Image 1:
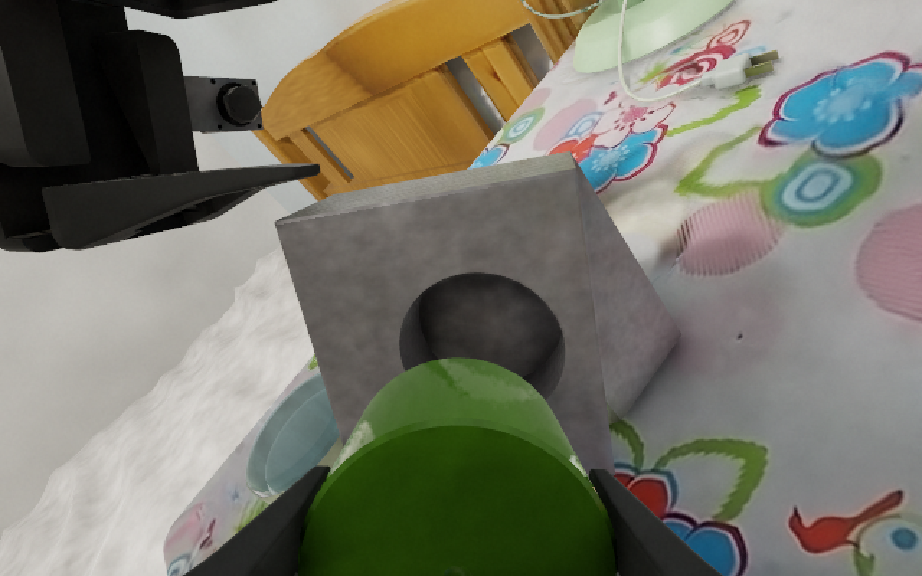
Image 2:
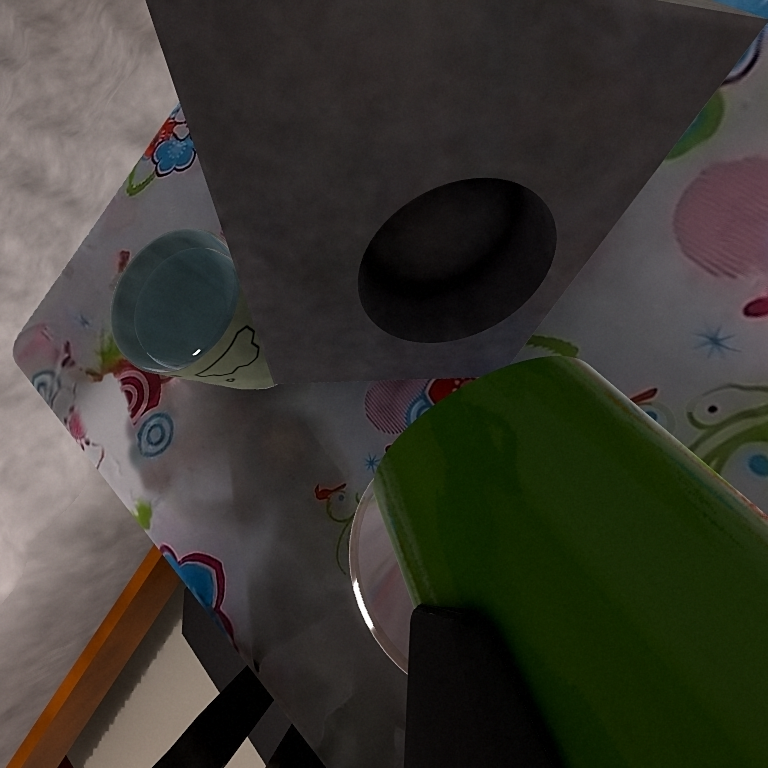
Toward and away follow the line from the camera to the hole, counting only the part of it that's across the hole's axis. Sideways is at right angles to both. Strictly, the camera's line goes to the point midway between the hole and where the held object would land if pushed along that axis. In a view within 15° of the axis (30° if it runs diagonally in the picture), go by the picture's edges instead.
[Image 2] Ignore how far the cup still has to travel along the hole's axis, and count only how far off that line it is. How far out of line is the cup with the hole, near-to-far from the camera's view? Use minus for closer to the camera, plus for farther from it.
+6 mm
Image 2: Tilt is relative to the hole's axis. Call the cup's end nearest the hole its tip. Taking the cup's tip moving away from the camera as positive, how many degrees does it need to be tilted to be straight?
-7°
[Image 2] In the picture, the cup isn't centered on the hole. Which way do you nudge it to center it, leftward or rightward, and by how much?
Rightward, 4 mm
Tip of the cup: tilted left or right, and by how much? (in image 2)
Left by 17°
